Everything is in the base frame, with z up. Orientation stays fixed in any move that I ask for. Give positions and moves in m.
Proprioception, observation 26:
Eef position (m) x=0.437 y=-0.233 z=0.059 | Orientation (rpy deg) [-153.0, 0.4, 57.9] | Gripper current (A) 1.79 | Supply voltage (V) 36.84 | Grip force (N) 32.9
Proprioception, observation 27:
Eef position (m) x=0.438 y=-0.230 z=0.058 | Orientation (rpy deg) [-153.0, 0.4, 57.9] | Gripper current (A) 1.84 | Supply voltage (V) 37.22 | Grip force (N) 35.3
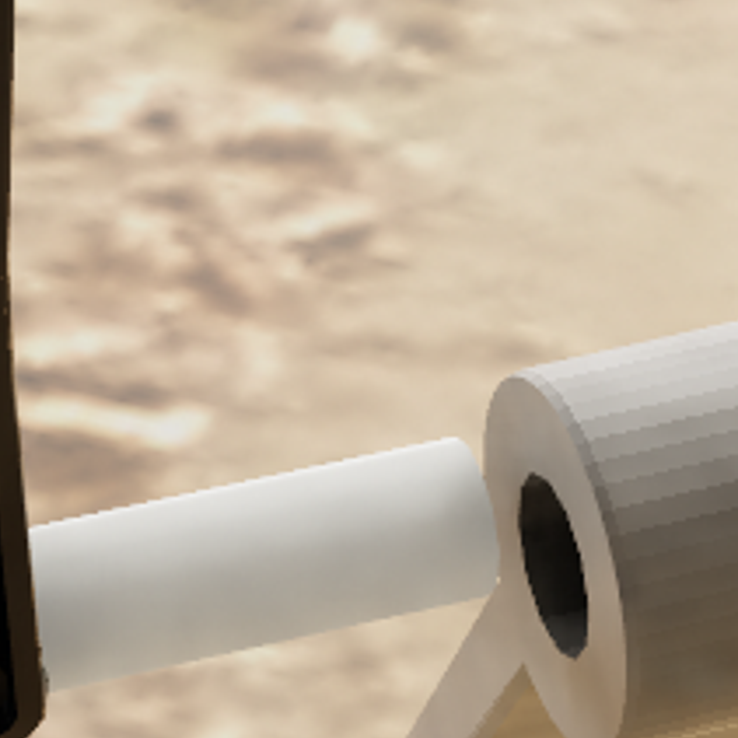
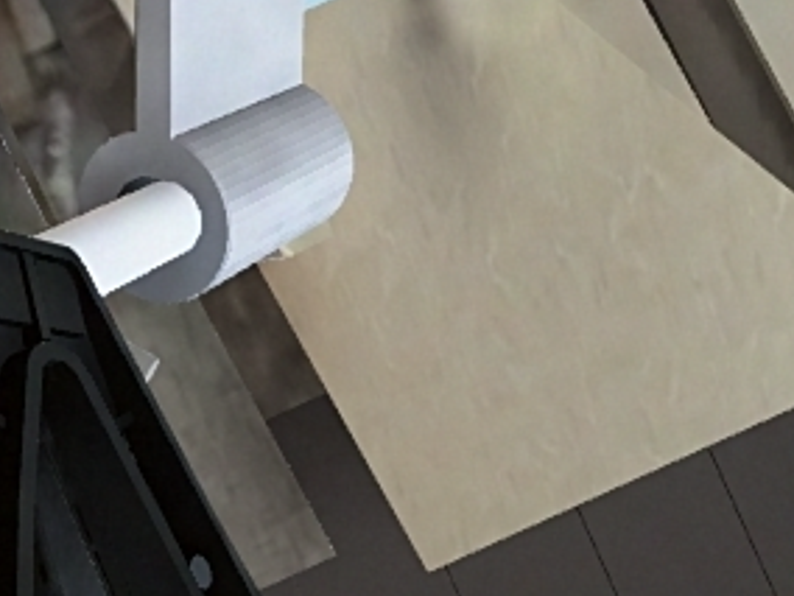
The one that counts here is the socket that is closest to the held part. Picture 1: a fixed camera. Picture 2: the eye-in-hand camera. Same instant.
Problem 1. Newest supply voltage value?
37.22 V
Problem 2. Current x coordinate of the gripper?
0.438 m
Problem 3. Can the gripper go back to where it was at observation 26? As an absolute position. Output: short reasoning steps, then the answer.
Now at x=0.438 y=-0.230 z=0.058
Move by x=-0.001 y=-0.003 z=0.001
x: 0.438 - 0.001 = 0.437
y: -0.230 - 0.003 = -0.233
z: 0.058 + 0.001 = 0.059
Answer: x=0.437 y=-0.233 z=0.059
